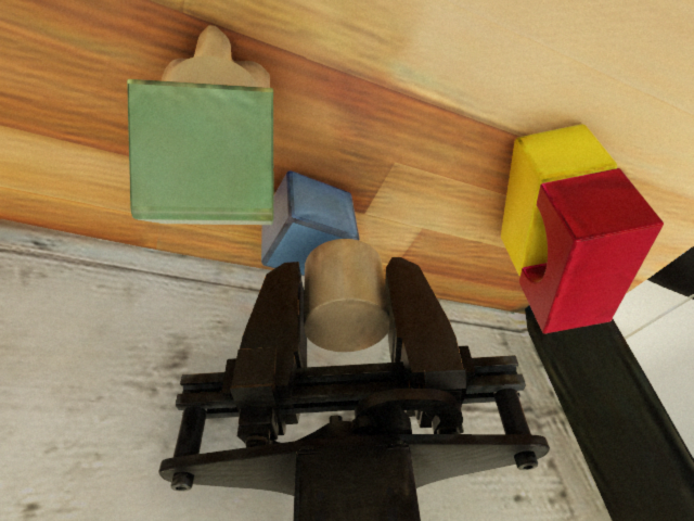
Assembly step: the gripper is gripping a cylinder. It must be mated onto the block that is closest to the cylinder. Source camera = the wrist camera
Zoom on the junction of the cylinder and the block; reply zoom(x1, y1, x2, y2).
zoom(210, 110, 530, 430)
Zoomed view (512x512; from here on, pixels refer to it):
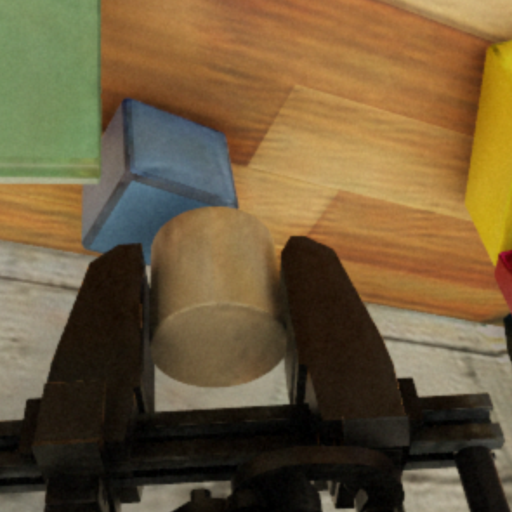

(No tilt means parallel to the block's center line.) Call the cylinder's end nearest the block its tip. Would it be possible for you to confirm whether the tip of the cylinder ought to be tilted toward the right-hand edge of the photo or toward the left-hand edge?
It ought to be tilted toward the left-hand edge.

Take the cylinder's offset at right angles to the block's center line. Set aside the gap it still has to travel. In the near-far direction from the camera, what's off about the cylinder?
It's too near the camera.

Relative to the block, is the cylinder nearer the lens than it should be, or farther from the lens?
Nearer

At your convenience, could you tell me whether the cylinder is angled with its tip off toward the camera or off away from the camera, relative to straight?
Away
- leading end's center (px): (213, 251)
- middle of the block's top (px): (159, 229)
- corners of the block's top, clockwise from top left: (126, 173), (241, 207), (187, 277), (80, 251)
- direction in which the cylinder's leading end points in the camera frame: [-0.05, -0.70, 0.71]
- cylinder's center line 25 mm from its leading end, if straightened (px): (226, 339)
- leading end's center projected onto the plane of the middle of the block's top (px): (208, 220)
